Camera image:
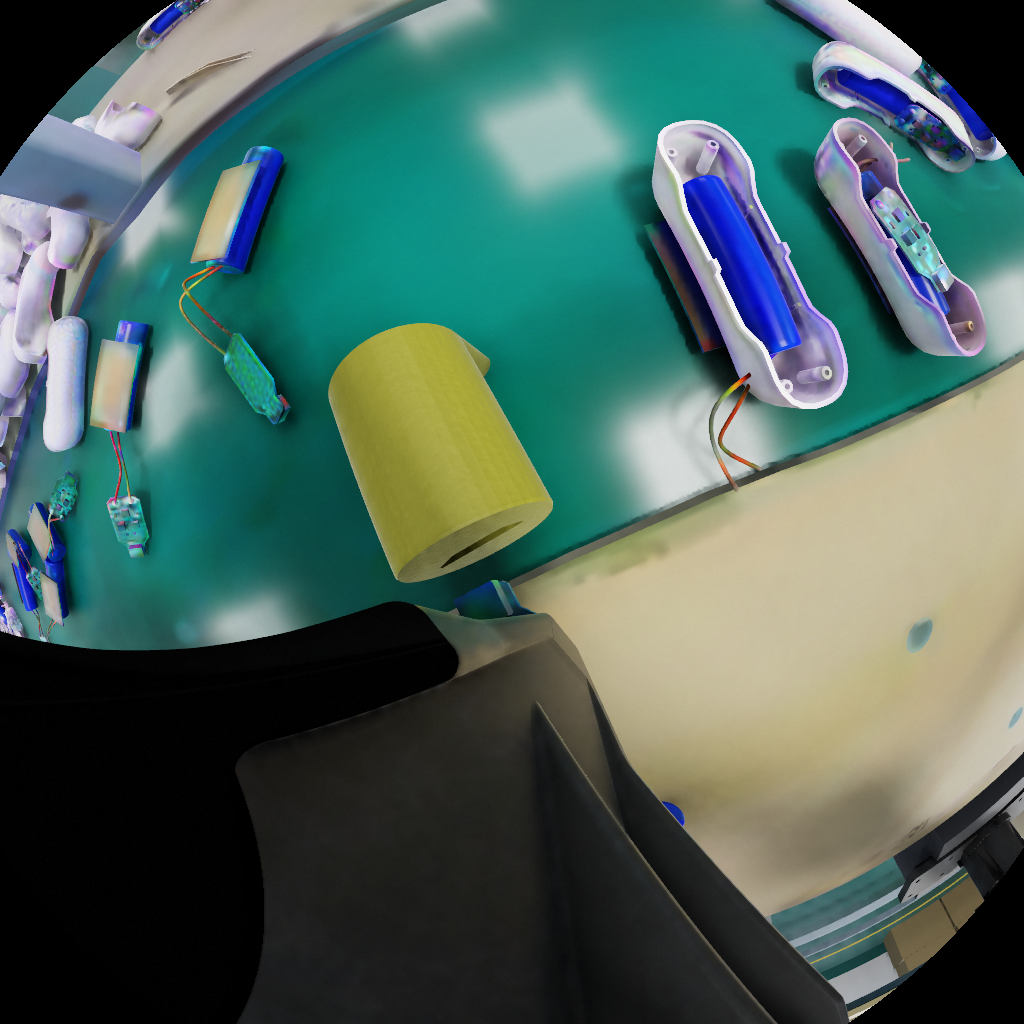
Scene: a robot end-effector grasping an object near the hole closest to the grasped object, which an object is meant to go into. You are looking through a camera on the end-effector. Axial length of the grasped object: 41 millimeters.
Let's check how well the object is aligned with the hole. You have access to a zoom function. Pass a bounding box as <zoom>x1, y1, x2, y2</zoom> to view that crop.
<zoom>300, 420, 560, 680</zoom>
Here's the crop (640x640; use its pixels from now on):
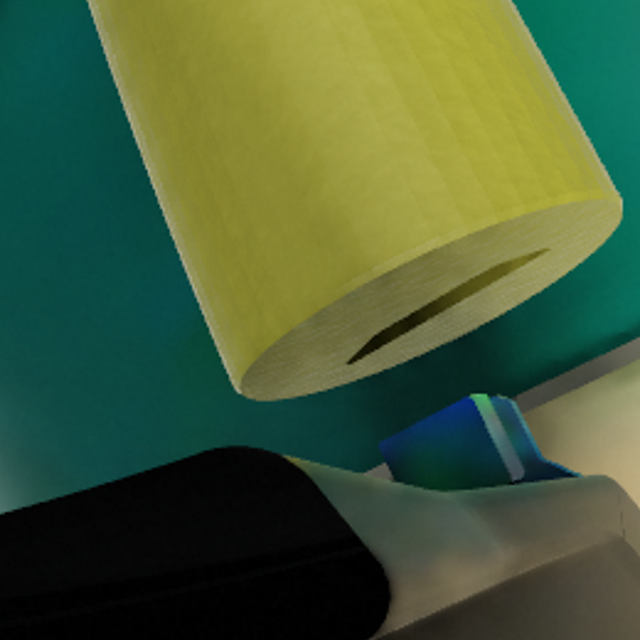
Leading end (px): (433, 417)
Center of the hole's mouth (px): (435, 308)
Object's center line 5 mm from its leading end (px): (461, 474)
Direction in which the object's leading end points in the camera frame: [-0.44, -0.87, 0.22]
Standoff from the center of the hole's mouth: 9.3 mm
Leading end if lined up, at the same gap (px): (481, 403)
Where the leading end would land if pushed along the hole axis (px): (383, 313)
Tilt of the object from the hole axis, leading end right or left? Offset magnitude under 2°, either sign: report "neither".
neither
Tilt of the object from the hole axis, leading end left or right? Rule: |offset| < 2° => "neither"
neither
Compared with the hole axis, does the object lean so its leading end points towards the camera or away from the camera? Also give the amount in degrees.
1.2° towards
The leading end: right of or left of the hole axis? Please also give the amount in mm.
4.1 mm left
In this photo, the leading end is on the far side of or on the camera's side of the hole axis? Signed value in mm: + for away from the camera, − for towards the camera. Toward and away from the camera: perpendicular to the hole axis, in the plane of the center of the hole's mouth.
-6.8
